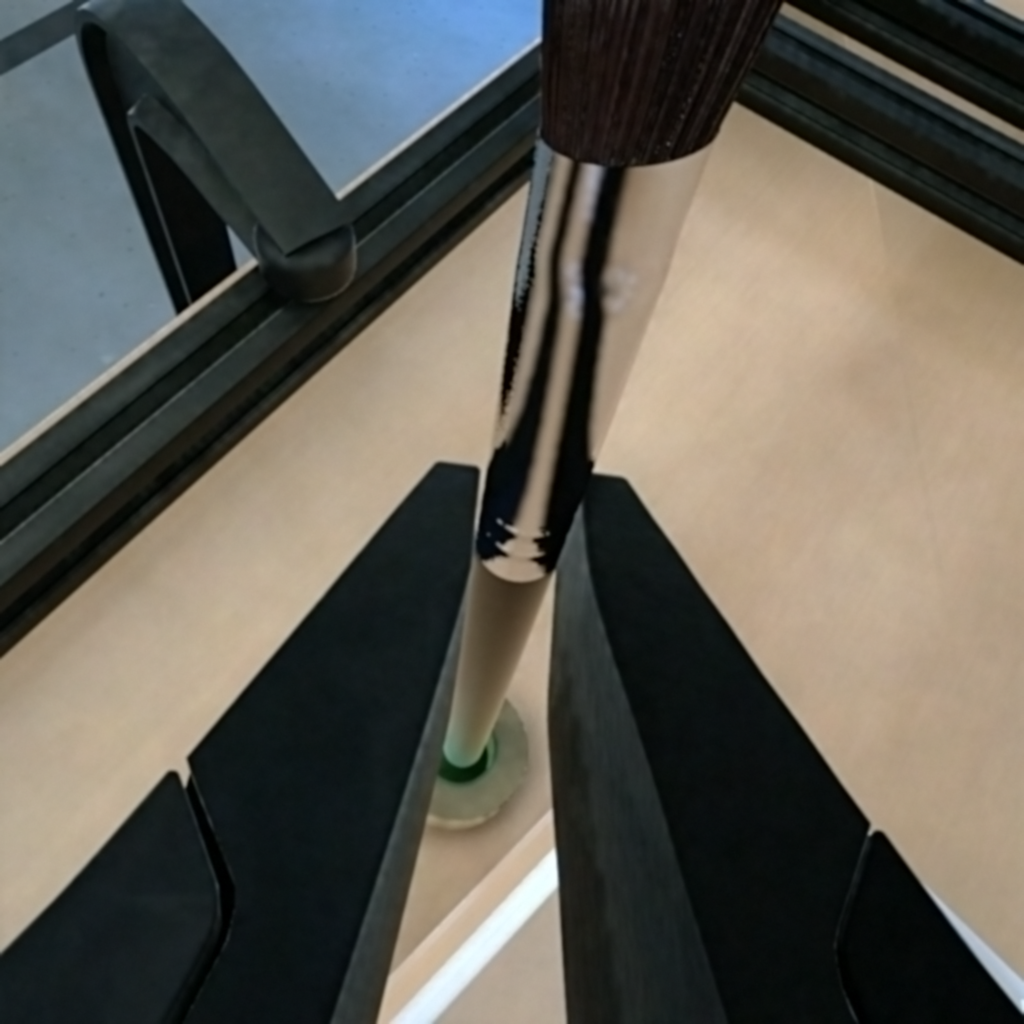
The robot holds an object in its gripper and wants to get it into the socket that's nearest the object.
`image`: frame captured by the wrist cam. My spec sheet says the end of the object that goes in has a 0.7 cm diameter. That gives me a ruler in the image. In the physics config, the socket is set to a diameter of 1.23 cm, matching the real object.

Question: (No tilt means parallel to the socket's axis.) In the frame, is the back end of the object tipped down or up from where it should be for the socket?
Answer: up
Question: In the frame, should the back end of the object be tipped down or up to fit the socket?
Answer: down
